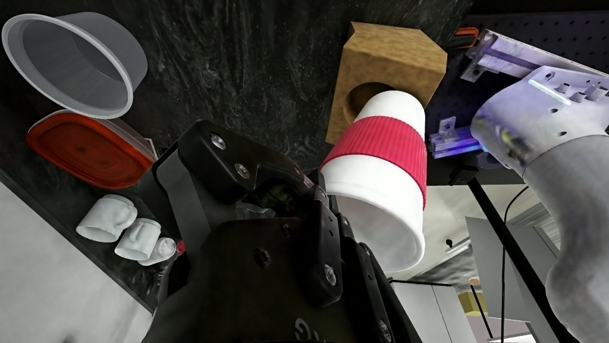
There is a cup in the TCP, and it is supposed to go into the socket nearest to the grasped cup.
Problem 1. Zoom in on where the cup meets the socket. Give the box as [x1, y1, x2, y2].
[220, 0, 510, 290]
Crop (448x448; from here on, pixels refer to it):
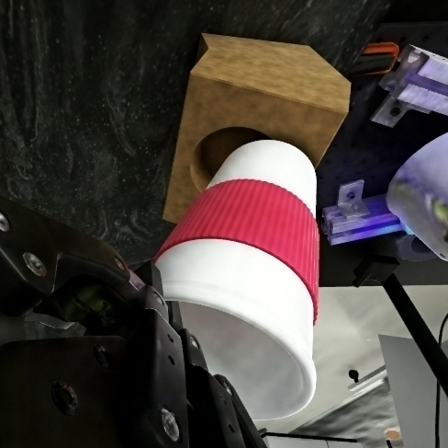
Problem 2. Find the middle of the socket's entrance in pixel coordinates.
(236, 172)
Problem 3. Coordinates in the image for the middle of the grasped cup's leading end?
(265, 182)
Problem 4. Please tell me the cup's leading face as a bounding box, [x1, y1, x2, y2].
[219, 138, 315, 220]
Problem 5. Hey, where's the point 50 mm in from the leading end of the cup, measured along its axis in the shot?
(251, 222)
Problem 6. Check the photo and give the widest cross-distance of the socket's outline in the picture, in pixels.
98 px
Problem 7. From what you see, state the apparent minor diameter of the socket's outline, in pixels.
84 px
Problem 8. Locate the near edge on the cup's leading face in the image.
(282, 140)
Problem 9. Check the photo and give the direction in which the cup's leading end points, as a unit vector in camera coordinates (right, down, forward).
[0.42, -0.66, 0.63]
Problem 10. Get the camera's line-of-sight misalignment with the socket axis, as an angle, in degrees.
34 degrees
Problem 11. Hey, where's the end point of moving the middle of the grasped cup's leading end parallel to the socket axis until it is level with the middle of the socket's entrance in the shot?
(266, 177)
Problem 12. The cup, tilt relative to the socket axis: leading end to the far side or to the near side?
Far side
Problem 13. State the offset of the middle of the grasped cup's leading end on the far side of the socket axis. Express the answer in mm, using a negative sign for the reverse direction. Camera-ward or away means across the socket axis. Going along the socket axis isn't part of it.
-3.7
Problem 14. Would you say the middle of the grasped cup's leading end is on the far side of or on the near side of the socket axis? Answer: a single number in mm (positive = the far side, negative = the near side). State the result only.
-3.7
